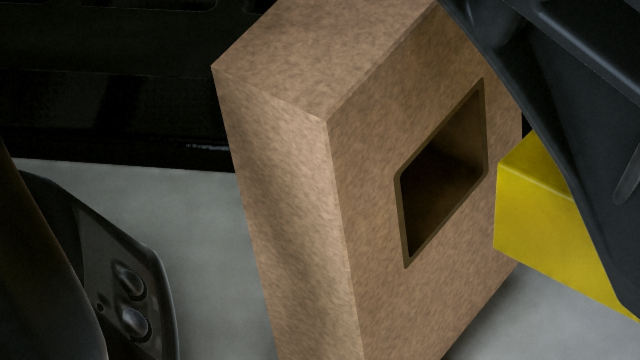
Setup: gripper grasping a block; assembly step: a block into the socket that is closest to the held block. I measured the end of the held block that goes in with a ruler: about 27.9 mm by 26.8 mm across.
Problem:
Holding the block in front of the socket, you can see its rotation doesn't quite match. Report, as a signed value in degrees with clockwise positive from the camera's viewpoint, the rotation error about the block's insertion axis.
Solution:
+8 degrees

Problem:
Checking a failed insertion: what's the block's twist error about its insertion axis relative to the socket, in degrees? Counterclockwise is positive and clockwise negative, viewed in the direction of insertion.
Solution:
-8°

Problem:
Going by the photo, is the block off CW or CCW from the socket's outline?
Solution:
It's off 8° CW.

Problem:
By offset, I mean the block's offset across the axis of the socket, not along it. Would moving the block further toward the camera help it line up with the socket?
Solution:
No

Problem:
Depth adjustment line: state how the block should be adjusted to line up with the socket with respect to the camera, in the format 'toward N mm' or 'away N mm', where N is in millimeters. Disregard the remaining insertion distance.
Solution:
away 4 mm

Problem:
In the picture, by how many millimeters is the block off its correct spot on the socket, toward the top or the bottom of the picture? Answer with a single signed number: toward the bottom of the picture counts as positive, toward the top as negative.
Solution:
-9 mm

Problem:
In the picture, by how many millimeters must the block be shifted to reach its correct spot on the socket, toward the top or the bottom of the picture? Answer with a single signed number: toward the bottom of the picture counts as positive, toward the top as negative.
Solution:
+9 mm
